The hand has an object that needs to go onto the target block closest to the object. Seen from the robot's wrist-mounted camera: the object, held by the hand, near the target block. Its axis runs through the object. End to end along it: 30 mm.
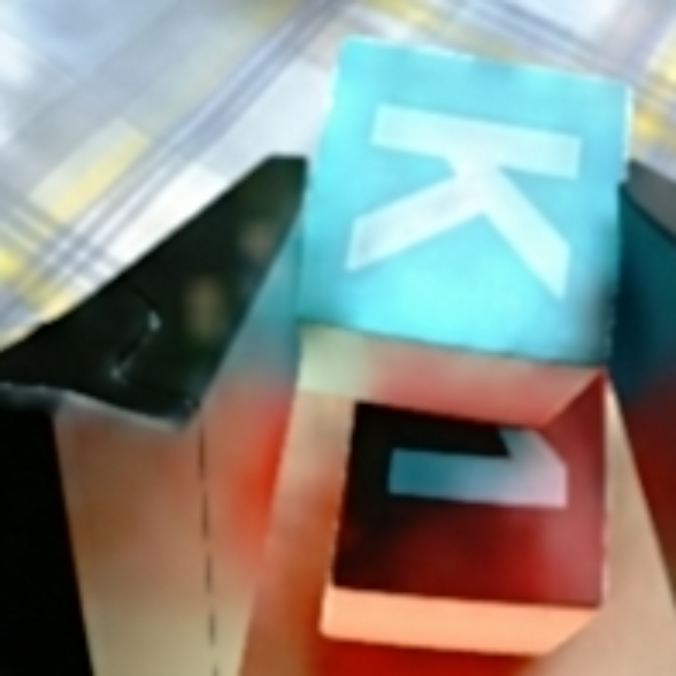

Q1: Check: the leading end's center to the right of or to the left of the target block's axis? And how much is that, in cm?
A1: 1.08 cm left

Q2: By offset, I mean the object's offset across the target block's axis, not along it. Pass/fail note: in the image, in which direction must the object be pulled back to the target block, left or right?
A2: Right

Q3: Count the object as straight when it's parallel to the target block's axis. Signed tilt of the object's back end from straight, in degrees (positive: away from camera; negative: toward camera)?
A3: -10°

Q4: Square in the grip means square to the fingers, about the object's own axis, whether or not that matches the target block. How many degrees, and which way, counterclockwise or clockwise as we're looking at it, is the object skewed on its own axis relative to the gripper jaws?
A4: 10 degrees clockwise

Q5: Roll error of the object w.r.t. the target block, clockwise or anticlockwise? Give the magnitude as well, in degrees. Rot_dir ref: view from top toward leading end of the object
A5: 4° clockwise

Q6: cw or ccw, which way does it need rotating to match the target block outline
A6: ccw

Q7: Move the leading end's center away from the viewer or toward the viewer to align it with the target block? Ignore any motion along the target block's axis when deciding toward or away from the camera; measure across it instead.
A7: toward

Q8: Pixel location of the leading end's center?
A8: [437, 290]

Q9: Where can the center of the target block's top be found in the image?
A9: [478, 476]

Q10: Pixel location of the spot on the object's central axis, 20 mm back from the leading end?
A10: [456, 232]

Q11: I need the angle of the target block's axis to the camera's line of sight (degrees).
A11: 20

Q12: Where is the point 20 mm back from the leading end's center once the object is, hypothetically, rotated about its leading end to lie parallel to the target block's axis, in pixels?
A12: [458, 198]

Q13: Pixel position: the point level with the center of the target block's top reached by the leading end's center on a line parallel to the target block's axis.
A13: [434, 305]

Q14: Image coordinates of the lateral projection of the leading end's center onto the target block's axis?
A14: [483, 464]
